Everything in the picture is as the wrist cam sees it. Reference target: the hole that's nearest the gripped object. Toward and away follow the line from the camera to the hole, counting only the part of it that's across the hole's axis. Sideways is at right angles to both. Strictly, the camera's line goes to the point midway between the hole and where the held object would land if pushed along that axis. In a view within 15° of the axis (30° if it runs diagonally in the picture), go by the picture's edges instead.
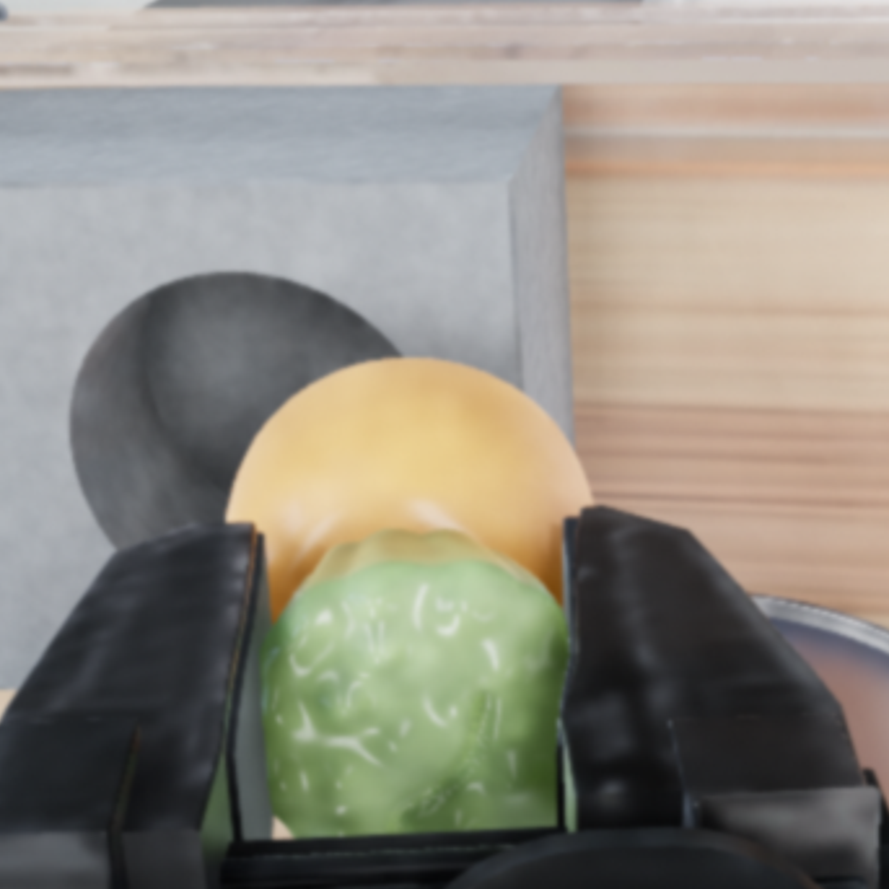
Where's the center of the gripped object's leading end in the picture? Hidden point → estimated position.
(410, 521)
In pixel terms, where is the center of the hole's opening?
(252, 456)
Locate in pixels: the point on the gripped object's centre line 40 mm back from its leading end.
(414, 727)
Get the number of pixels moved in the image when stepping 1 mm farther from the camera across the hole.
7.8
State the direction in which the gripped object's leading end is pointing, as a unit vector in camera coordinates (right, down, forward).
[-0.04, -0.40, 0.92]
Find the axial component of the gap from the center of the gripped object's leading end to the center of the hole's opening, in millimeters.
14 mm
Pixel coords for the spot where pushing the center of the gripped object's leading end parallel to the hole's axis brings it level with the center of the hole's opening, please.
(433, 467)
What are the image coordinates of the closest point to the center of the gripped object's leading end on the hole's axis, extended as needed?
(218, 508)
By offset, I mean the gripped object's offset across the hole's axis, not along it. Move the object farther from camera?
Yes
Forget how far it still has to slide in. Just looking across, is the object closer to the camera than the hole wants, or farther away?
closer
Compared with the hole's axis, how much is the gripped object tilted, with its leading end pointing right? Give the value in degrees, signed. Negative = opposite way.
-9
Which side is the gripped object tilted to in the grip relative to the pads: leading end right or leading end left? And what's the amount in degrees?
0°
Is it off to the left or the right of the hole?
right
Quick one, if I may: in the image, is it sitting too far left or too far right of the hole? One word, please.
right
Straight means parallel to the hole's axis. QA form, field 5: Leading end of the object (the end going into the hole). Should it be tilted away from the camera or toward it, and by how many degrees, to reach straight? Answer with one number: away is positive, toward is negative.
-6°
